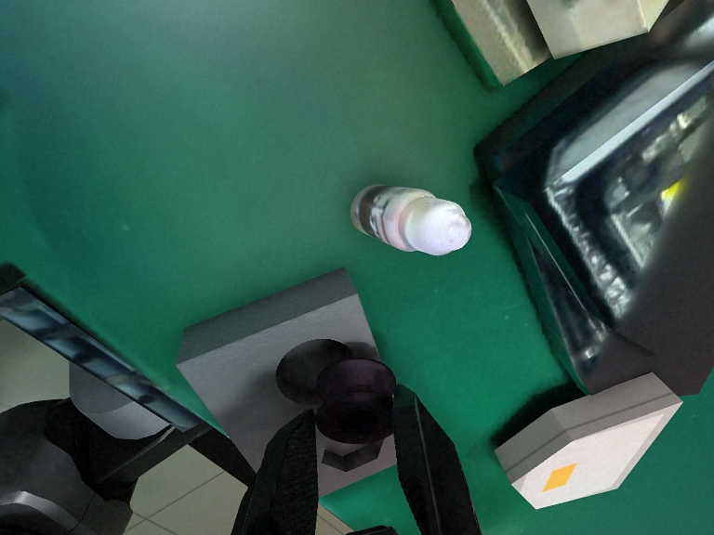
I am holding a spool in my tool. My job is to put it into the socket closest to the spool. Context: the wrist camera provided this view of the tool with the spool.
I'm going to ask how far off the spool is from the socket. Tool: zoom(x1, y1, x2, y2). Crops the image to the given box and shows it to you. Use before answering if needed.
zoom(220, 200, 460, 440)
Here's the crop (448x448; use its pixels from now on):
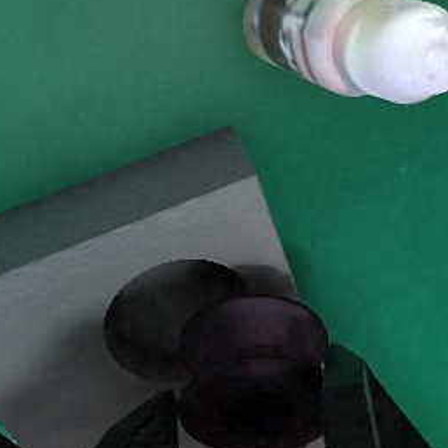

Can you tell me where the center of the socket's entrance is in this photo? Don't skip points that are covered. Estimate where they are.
(181, 323)

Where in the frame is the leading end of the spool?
(253, 344)

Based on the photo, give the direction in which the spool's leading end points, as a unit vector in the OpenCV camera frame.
[-0.05, -0.60, 0.80]

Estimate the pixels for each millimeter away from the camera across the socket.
3.2

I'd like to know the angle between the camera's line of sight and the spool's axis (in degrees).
54

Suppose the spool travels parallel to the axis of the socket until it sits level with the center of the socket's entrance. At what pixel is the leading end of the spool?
(238, 301)

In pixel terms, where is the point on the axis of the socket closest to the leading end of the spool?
(191, 368)

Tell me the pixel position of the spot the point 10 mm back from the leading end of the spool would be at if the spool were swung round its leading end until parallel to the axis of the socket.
(265, 378)

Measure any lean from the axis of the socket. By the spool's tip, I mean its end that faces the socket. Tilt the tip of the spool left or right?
Left

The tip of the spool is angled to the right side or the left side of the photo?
It is angled to the right side.

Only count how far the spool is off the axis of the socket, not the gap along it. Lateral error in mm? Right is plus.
14 mm

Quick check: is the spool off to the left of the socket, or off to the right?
It's off to the right.

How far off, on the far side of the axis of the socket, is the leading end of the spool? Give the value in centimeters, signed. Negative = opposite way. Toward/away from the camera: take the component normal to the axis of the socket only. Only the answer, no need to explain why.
-0.1

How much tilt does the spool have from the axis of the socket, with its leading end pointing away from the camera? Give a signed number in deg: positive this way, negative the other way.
-8
